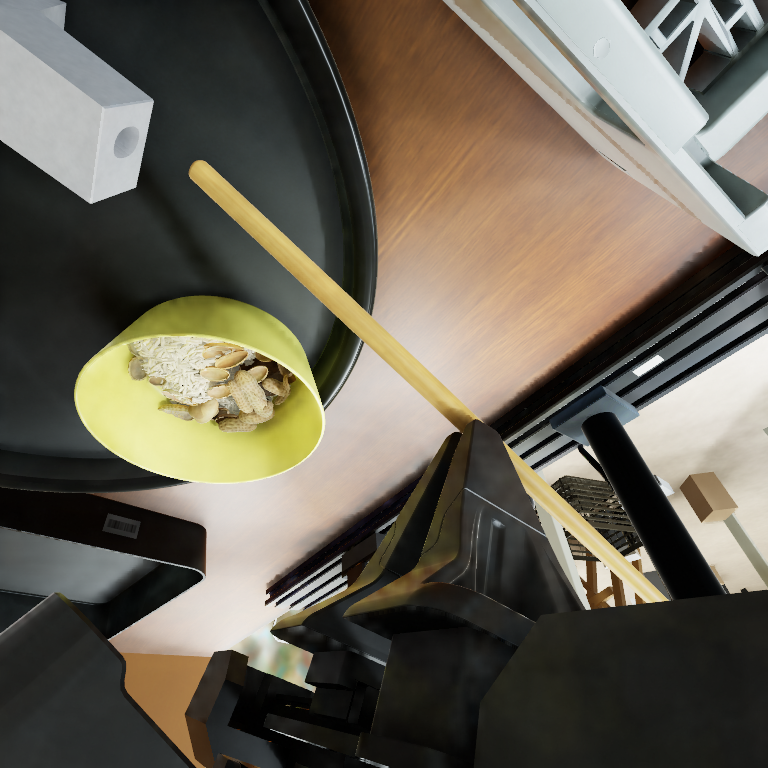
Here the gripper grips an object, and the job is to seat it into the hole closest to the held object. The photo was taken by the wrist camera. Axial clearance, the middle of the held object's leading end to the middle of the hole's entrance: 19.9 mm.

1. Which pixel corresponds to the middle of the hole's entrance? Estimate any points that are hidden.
(126, 142)
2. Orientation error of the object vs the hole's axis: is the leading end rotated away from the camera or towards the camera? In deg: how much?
7.7° away
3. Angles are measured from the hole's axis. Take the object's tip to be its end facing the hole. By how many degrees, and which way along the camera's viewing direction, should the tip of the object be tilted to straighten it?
7.7° toward the camera
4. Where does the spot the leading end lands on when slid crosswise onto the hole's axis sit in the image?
(183, 184)
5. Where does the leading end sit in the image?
(195, 167)
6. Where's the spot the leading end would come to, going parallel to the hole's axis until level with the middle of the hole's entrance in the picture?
(139, 124)
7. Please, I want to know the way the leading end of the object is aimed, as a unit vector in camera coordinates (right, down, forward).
[-0.73, -0.68, -0.06]
